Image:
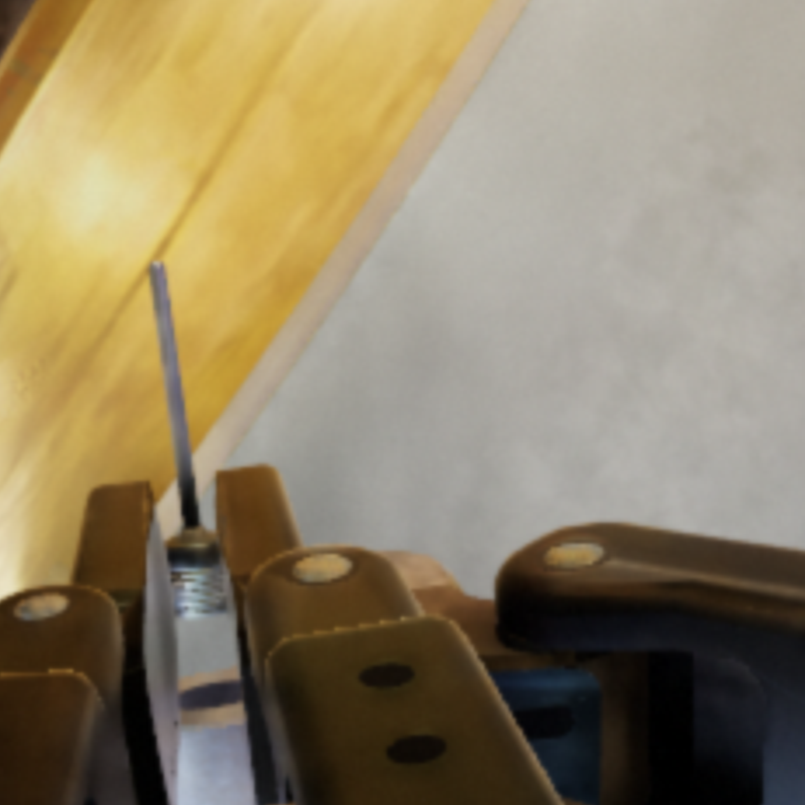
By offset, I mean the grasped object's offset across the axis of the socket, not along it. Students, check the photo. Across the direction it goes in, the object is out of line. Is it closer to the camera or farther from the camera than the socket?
Closer

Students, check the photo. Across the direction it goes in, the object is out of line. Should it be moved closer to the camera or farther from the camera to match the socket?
Farther

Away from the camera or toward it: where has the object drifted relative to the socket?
Toward it

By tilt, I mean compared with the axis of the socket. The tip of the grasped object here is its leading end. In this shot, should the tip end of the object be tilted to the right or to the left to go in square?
It should be tilted to the right.

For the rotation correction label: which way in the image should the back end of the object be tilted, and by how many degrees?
Left, 2°
